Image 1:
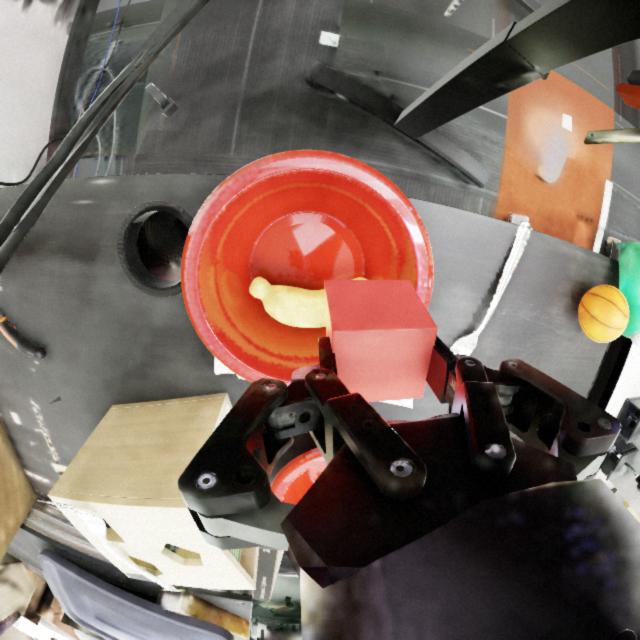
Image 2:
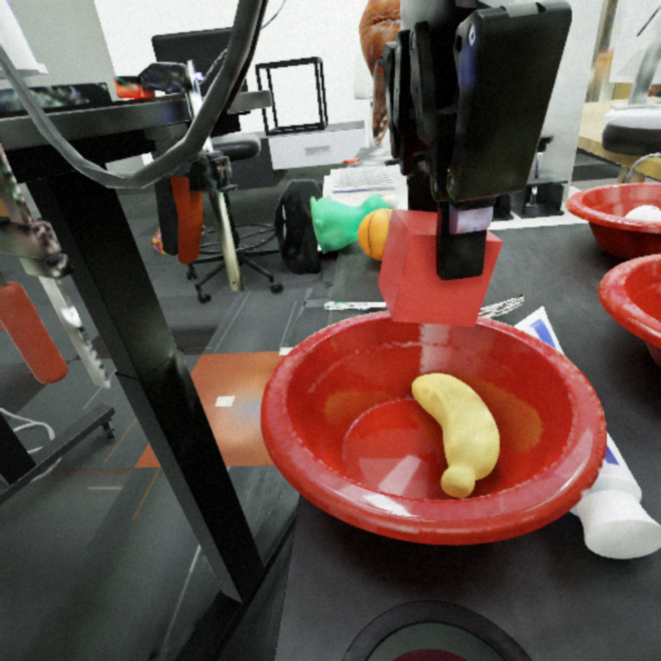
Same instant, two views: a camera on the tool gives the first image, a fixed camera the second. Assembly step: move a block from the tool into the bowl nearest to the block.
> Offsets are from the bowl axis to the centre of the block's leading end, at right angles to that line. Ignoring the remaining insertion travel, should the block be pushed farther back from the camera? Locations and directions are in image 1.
No.

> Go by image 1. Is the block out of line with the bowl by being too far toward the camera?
No

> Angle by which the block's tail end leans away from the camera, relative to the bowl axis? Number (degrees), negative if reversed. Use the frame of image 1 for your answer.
13

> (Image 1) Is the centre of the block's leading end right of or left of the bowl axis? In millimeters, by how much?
30.0 mm right
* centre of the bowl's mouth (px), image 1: x=307, y=286
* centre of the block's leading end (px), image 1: x=366, y=314
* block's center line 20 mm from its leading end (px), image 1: x=372, y=334
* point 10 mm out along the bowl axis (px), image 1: x=308, y=291
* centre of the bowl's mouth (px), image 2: x=421, y=382
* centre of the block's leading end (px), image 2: x=422, y=304
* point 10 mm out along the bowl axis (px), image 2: x=421, y=367
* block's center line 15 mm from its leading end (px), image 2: x=429, y=280
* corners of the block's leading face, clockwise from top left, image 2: x=376, y=282, x=448, y=290, x=476, y=329, x=391, y=321
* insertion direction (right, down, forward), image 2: [0.10, 0.85, 0.51]
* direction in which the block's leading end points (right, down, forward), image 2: [-0.14, 0.86, 0.49]
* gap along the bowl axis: 29.7 mm
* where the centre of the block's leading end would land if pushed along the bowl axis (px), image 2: x=422, y=347
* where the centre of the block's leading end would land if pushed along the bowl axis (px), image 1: x=358, y=298

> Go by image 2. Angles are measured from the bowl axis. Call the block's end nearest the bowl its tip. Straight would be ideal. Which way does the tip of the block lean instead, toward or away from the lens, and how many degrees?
Toward the lens, 4°

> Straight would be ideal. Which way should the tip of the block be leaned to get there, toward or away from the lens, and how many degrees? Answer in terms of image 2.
Away from the lens, 4°

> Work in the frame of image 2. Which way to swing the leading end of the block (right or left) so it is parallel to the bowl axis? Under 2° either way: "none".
right

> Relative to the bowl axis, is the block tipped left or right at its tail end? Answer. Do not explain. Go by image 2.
right
